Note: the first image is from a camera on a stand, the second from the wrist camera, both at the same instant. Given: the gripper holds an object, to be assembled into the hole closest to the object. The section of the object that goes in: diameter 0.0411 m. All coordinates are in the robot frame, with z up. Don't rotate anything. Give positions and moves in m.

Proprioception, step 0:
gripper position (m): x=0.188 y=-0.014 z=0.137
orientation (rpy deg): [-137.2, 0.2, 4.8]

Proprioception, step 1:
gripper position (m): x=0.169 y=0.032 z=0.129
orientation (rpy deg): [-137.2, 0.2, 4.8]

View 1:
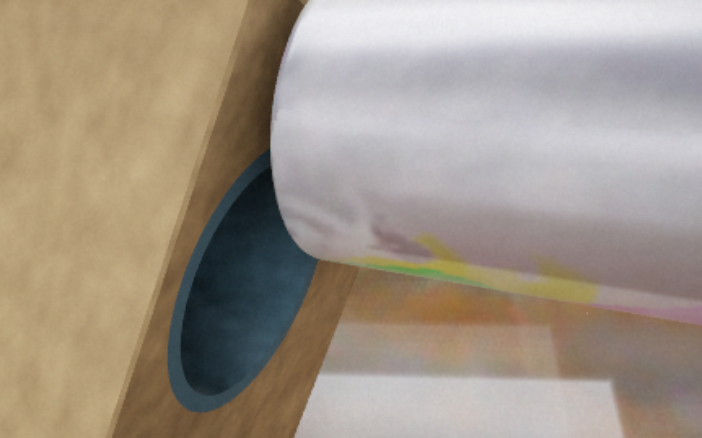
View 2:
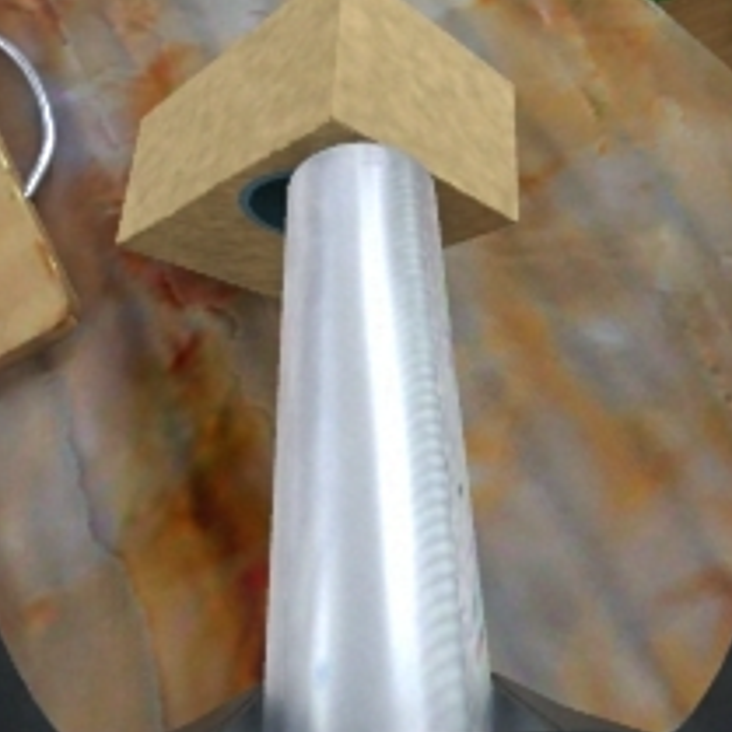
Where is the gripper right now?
x=0.169 y=0.032 z=0.129

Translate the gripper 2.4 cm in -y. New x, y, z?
x=0.169 y=0.008 z=0.129
